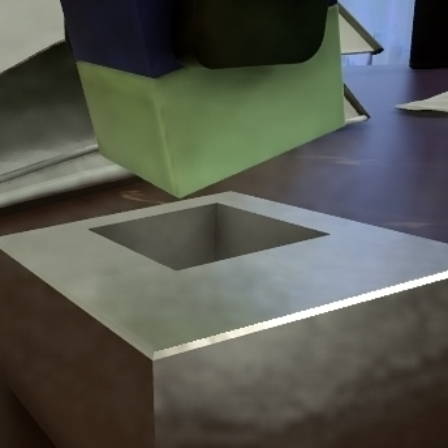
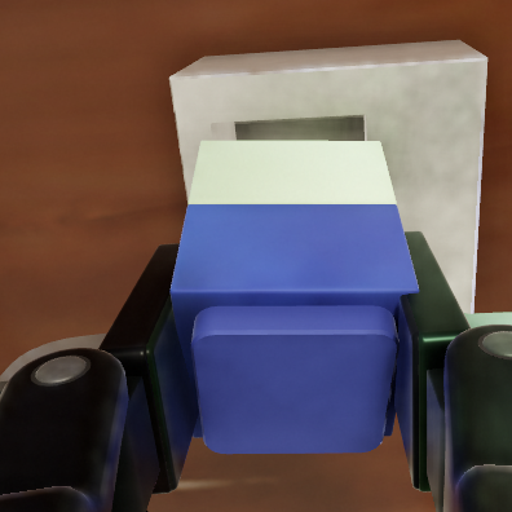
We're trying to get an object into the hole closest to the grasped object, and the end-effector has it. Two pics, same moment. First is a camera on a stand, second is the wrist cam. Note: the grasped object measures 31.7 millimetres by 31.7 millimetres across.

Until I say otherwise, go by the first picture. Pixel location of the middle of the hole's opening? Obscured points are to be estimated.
(199, 231)
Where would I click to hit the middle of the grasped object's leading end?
(211, 142)
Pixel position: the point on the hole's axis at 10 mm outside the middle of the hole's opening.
(199, 180)
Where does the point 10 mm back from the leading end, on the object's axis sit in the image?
(201, 89)
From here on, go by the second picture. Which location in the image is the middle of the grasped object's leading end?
(290, 213)
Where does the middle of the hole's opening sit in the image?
(292, 193)
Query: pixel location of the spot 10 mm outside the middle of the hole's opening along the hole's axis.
(288, 209)
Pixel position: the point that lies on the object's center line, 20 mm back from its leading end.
(291, 283)
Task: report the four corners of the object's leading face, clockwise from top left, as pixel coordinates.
(200, 139), (380, 139), (365, 275), (213, 275)
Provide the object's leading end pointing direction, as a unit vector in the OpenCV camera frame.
[-0.02, -0.63, 0.78]
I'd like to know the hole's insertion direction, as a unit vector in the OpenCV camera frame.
[0.08, -0.41, 0.91]
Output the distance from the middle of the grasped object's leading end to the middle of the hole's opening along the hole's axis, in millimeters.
16.9
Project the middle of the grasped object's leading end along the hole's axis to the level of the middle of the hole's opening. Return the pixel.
(296, 185)
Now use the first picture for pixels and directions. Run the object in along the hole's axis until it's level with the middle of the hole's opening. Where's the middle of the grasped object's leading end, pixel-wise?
(210, 230)
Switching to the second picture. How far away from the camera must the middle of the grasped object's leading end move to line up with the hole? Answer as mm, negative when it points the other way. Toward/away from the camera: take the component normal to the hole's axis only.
2.0
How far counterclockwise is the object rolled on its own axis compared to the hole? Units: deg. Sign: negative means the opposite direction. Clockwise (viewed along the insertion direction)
-5.2
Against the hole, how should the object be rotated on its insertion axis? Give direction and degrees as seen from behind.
Anticlockwise 5.2°
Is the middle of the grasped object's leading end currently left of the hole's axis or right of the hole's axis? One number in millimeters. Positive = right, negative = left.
0.5
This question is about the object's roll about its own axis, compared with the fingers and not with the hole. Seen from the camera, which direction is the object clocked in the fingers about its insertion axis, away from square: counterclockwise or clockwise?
clockwise
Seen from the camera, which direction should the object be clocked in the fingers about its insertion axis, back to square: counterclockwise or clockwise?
counterclockwise
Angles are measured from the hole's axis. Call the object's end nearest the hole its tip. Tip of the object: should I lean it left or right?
Right.
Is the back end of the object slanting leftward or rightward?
It slants rightward.
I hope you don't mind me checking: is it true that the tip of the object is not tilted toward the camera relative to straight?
No
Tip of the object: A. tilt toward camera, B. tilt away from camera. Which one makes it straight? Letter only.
B
